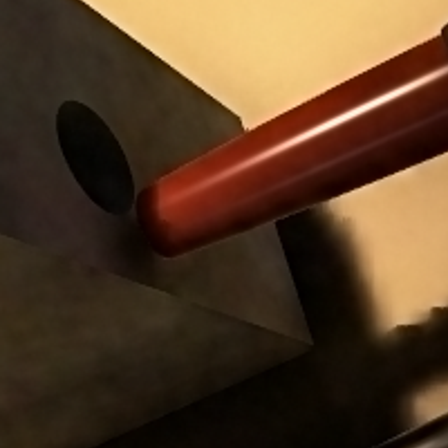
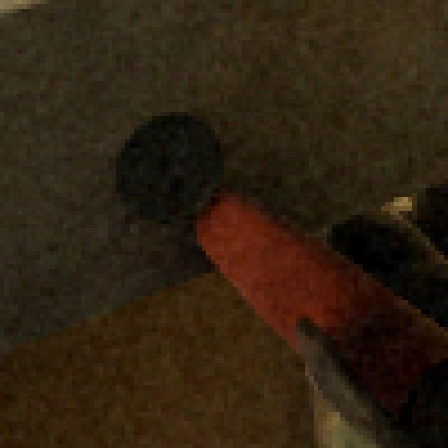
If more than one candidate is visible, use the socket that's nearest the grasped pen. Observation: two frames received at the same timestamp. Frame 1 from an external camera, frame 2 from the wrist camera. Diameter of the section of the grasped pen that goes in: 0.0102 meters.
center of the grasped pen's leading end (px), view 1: (152, 226)
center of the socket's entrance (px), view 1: (97, 157)
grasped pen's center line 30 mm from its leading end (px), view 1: (423, 102)
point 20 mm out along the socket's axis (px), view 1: (265, 67)
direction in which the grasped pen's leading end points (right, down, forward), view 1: [-0.88, 0.42, 0.21]
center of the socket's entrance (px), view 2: (170, 169)
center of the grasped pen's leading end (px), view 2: (225, 221)
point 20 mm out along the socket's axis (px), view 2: (225, 223)
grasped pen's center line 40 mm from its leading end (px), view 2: (377, 350)
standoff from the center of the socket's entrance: 1.8 mm
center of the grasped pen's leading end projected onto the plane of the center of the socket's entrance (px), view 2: (220, 216)
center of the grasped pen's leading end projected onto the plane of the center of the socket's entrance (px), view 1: (137, 233)

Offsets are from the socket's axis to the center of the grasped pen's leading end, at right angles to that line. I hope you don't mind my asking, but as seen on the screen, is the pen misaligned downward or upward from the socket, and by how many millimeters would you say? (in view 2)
Downward, 6.3 mm

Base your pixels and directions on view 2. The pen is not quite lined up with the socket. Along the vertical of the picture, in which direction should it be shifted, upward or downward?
Upward

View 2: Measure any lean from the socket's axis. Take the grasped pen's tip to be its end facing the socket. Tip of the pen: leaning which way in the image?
Left

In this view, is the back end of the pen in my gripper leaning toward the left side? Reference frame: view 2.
No
